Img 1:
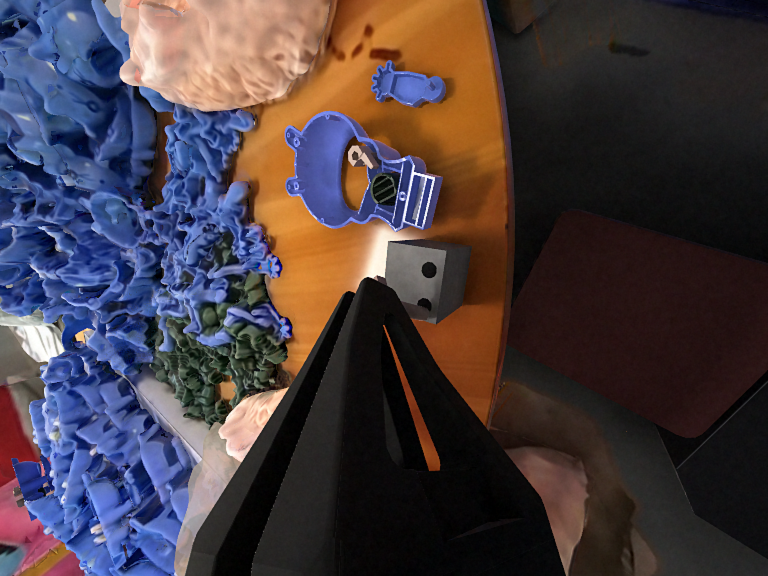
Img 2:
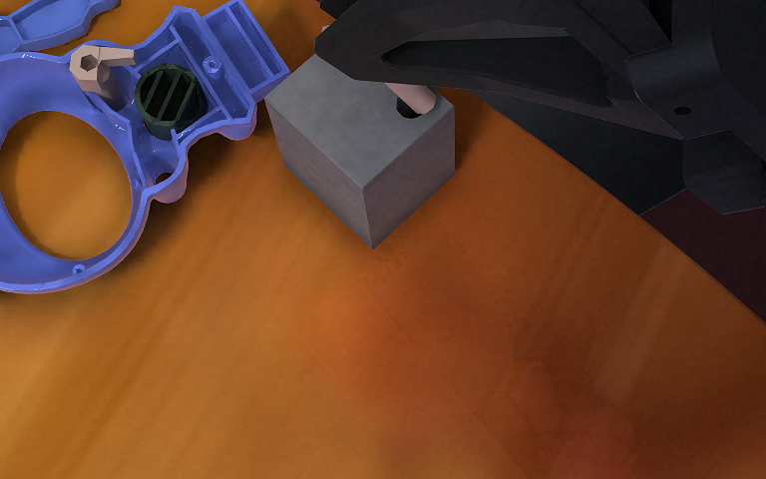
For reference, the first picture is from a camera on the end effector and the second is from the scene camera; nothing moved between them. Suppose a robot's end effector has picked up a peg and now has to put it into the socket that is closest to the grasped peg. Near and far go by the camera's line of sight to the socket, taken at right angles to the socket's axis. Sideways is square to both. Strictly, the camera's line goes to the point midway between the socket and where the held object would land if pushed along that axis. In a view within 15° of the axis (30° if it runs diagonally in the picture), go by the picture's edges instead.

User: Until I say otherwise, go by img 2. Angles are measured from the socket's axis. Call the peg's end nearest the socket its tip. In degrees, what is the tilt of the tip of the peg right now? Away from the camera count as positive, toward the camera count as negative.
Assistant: -3.0°

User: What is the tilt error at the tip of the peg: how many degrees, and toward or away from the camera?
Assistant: 3.0° toward the camera

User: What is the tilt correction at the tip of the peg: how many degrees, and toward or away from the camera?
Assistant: 3.0° away from the camera

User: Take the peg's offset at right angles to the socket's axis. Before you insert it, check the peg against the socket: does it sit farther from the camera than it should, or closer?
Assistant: Closer

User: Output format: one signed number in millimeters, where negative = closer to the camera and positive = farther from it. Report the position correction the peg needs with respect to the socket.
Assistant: 1

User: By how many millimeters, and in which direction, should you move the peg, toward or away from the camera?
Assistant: 1 mm away from the camera

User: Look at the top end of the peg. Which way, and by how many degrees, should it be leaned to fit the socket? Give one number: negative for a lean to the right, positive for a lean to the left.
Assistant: -25.6°

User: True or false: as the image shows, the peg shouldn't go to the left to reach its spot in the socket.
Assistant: False

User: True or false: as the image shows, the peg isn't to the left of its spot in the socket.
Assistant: True

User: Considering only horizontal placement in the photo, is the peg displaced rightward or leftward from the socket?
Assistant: It's displaced rightward.
